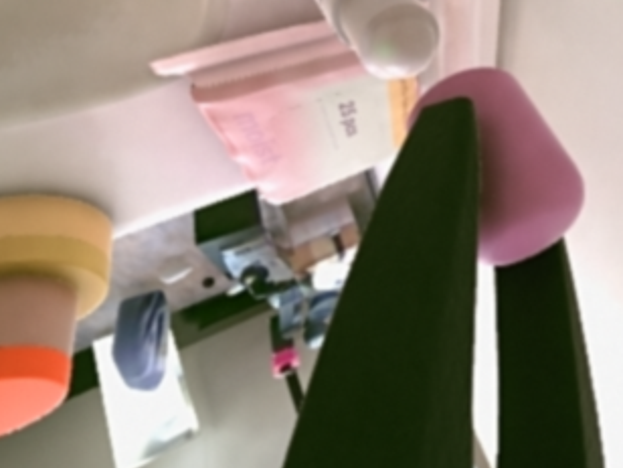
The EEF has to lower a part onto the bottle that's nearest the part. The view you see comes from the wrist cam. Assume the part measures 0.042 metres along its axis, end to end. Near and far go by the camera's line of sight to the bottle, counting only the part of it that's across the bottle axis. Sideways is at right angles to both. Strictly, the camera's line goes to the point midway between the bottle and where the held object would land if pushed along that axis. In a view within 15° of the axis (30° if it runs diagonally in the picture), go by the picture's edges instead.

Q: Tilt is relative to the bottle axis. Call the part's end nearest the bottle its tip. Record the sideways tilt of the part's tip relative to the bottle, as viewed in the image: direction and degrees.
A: Right, 7°
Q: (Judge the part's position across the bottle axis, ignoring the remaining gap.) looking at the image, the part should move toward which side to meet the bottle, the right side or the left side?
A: the left side
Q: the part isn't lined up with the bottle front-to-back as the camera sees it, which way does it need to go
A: forward, toward the camera
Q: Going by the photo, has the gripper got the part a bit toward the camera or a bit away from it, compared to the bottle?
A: A bit away from the camera, 2.2 mm.
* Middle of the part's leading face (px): [466, 117]
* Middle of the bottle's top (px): [413, 61]
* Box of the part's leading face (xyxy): [405, 66, 522, 158]
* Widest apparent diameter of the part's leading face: 125 px
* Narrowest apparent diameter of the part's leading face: 80 px
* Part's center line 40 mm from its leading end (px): [528, 233]
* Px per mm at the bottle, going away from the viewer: 2.3
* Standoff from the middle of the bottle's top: 31.5 mm
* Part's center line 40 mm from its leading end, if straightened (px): [545, 223]
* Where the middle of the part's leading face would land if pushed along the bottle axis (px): [423, 59]
